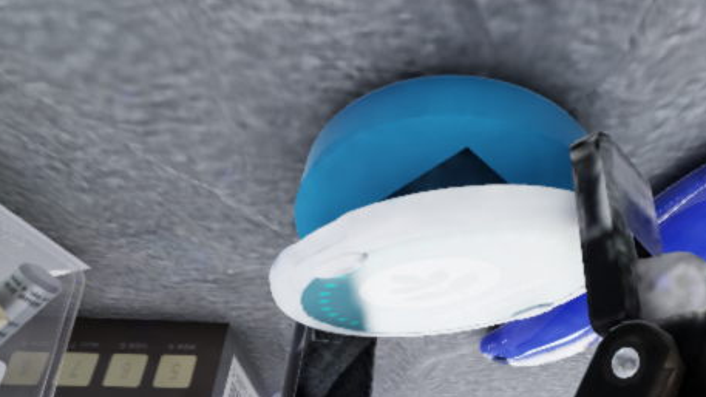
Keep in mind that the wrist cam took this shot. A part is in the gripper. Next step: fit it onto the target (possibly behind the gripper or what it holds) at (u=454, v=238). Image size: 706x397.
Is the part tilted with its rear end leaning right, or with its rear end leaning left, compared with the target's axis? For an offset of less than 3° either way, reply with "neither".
Right

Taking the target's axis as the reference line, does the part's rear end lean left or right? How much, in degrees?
Right, 9°

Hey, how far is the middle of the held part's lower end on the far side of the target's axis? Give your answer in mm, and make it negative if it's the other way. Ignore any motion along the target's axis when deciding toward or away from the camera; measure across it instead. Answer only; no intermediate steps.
-6.1

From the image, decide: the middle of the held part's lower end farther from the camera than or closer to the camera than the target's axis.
Closer

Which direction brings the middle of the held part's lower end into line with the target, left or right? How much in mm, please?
Right, 0.6 mm

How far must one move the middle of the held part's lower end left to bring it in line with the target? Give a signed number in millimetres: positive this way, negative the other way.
-0.6

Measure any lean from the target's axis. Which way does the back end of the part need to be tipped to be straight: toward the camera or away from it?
The back end needs to be tipped toward the camera.
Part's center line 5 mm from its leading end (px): (454, 290)
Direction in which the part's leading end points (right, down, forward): [-0.15, -0.92, 0.36]
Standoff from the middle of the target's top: 13.6 mm
